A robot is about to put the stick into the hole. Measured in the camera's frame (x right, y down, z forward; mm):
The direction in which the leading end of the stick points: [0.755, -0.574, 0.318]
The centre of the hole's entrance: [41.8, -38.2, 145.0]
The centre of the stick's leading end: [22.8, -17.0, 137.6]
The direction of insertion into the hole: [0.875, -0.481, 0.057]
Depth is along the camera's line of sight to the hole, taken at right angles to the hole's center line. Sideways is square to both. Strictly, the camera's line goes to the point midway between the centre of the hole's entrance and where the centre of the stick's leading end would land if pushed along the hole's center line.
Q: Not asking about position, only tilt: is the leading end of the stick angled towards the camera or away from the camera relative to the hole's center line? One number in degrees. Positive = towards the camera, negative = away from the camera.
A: -16

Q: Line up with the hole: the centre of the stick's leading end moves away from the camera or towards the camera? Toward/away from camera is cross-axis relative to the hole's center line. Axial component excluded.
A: Away

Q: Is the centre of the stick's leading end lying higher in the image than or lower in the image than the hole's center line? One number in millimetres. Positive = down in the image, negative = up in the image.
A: 9.0

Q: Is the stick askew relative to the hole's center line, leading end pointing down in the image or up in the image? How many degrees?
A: 7 degrees up
